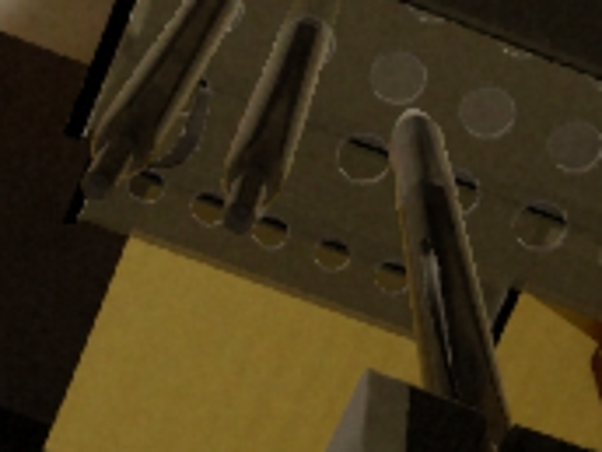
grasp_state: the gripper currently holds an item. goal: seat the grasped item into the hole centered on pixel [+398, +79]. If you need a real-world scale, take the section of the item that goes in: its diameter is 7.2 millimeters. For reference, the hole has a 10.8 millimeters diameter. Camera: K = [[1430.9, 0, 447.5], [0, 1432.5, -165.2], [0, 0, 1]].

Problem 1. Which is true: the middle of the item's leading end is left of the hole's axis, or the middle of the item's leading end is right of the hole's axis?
right
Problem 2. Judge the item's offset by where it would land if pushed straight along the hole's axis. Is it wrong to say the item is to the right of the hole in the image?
No
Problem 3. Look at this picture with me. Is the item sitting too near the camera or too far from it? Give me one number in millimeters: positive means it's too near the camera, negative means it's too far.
-8 mm
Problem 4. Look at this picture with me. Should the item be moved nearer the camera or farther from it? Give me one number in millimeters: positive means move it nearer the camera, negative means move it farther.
+8 mm
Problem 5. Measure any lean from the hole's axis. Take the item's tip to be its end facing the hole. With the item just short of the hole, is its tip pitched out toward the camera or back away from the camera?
Back away from the camera
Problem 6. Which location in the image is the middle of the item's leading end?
[411, 115]
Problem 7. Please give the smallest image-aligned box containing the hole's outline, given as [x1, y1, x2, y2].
[371, 53, 424, 104]
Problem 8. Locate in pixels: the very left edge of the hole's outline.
[371, 80]
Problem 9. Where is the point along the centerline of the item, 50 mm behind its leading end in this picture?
[428, 202]
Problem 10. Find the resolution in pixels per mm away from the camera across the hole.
4.6
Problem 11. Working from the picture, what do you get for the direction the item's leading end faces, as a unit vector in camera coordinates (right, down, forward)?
[-0.08, -0.11, 0.99]
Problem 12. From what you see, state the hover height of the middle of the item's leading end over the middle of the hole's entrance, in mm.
1 mm
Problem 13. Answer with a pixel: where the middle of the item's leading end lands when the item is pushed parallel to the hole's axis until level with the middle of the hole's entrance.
[411, 114]
